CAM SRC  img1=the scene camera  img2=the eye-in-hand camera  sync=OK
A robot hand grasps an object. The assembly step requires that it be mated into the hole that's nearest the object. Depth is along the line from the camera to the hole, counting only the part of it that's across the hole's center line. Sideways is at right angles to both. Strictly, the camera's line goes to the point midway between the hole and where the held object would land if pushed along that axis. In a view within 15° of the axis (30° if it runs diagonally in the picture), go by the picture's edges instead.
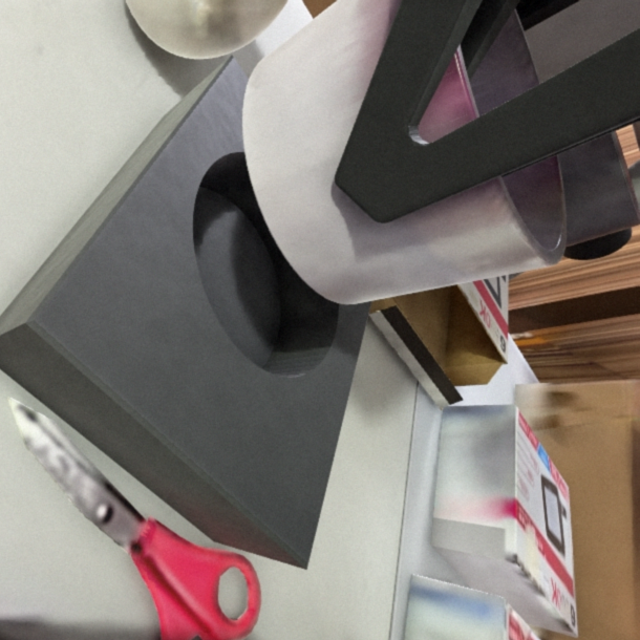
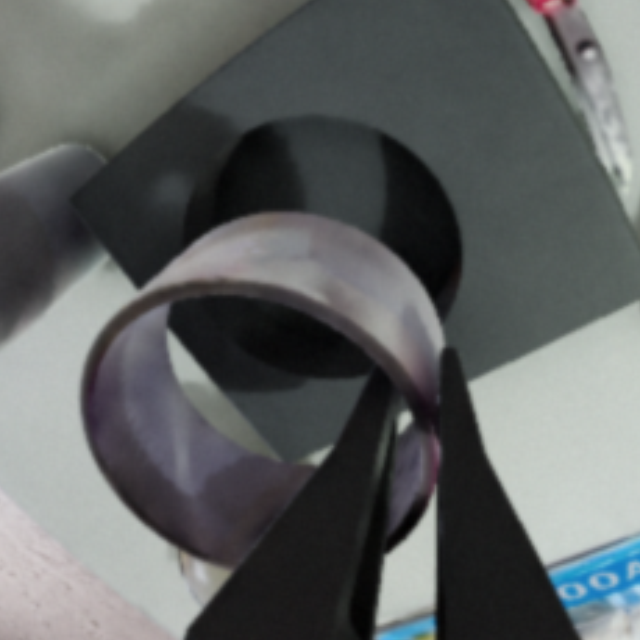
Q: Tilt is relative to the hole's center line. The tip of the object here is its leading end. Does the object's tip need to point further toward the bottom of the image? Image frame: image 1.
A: Yes
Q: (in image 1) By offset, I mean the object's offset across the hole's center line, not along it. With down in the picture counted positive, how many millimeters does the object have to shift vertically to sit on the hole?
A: 18.9 mm
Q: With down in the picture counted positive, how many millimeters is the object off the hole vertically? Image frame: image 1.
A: -18.9 mm
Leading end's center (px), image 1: x=325, y=179
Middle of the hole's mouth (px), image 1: x=276, y=262
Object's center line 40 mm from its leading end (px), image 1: x=495, y=101
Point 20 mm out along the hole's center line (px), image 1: x=332, y=241
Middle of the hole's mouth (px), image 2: x=316, y=257
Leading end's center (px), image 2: x=294, y=356
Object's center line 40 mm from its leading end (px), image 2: x=252, y=446
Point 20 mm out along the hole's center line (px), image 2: x=300, y=286
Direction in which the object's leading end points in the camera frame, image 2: [0.13, -0.49, 0.86]
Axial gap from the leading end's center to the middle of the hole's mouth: 22.3 mm
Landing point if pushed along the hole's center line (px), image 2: x=311, y=317
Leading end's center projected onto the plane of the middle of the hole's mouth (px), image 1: x=263, y=209
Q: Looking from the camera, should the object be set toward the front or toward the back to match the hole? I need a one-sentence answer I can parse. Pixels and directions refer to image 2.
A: It should be set toward the front.
